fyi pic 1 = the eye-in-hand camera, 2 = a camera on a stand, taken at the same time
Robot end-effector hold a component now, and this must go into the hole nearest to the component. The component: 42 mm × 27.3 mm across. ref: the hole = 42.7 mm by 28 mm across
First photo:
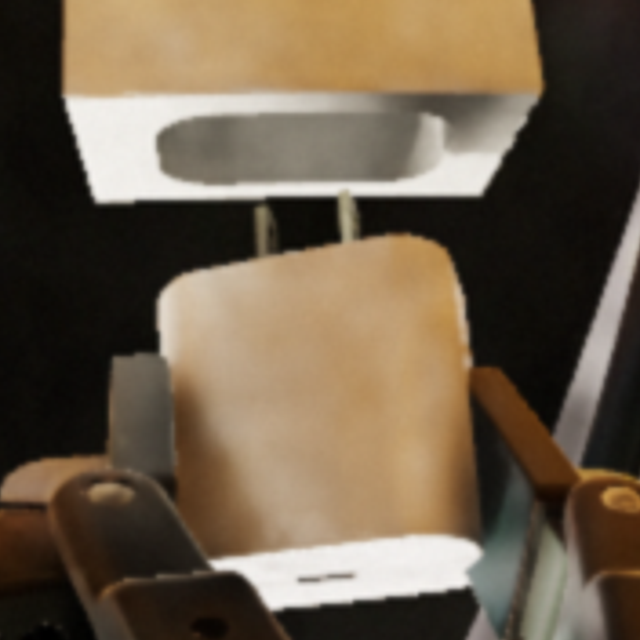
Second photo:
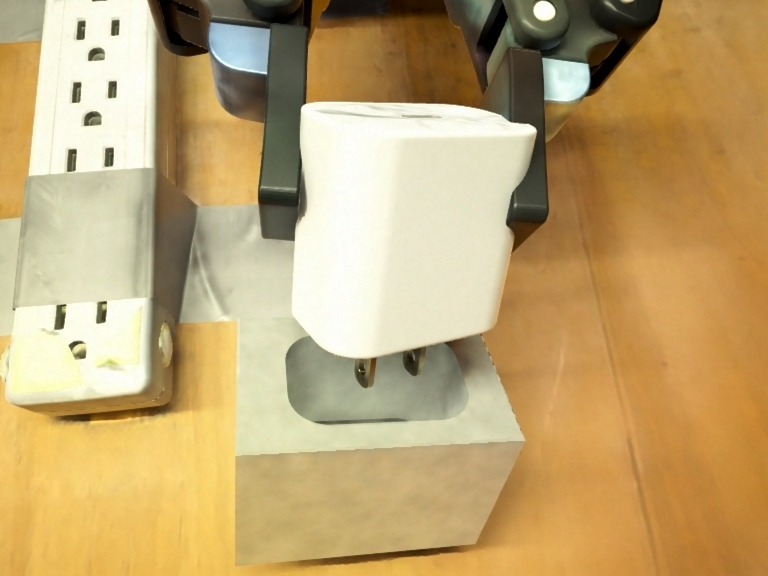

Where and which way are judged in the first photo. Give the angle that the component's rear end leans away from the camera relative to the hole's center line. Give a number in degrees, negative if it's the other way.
-14

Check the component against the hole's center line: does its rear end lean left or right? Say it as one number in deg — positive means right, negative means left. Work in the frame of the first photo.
1

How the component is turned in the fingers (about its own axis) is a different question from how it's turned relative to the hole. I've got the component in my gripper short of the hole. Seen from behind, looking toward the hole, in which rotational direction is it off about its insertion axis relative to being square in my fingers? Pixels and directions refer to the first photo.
Counter-clockwise

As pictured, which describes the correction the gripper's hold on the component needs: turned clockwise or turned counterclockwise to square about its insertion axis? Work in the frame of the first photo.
It needs to be turned clockwise.

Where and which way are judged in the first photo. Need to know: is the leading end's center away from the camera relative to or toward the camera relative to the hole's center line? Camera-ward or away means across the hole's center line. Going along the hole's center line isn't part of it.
away

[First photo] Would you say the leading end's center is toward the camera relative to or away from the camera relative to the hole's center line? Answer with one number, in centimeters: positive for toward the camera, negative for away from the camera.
-0.64

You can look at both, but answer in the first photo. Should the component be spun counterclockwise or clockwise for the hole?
Clockwise

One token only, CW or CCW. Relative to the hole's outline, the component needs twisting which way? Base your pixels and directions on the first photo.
CW
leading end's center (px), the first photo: (305, 203)
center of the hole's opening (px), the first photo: (303, 150)
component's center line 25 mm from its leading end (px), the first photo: (316, 353)
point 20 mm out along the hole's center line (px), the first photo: (310, 281)
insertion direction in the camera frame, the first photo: [-0.01, -0.99, 0.15]
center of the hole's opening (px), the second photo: (377, 374)
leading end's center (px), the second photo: (387, 378)
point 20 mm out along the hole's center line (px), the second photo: (390, 312)
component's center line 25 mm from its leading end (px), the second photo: (400, 277)
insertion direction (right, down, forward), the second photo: [-0.15, 0.77, 0.62]
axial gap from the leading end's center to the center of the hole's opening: 0.60 cm
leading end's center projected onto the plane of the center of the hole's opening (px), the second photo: (383, 395)
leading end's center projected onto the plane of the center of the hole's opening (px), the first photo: (303, 166)
